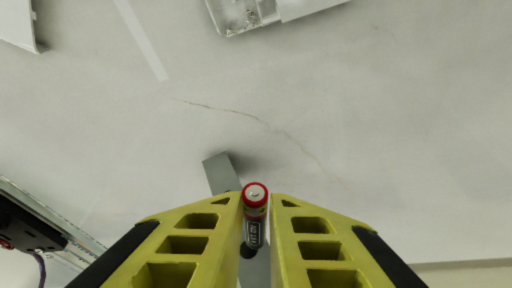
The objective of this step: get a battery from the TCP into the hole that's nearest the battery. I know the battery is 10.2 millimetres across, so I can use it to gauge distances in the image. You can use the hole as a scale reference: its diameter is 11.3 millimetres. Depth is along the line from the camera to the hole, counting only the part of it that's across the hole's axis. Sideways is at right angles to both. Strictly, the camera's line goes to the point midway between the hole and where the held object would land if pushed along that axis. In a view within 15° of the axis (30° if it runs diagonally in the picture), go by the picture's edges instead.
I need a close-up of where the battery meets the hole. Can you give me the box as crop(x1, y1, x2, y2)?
crop(210, 178, 320, 288)
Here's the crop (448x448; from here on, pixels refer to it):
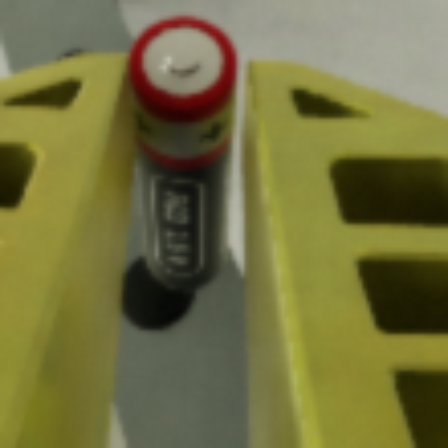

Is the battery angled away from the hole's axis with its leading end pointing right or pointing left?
Left

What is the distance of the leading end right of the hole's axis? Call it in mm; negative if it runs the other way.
5.5

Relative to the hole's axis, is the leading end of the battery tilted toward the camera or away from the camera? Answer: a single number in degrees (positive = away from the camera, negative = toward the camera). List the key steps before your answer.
Leading end at (185, 251)
30 mm back along its center line: (184, 132)
If it were straight, that would be at (114, 112)
The difference has a component of 46.7 px toward the camera
At about 7.81 px/mm, that's 46.7 / 7.81 = 6.0 mm
Its tail end leans asin(6.0 / 30) = 12° that way, so its leading end points away from the camera
=> 12

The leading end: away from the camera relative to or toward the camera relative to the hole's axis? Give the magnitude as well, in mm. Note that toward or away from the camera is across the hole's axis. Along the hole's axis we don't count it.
Toward, 7.0 mm

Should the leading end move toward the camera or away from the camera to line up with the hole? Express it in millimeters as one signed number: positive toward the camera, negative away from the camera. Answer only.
-7.0

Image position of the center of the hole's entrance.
(157, 288)

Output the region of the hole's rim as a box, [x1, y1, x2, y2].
[118, 249, 196, 330]

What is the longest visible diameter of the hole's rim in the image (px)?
85 px

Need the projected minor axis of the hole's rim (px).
73 px

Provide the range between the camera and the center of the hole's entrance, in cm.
14.7 cm

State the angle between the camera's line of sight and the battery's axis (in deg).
22°

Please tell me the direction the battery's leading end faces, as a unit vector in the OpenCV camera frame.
[0.01, 0.69, 0.72]

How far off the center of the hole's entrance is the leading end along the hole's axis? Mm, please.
15.8 mm

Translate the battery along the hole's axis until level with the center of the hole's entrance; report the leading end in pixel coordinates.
(215, 308)
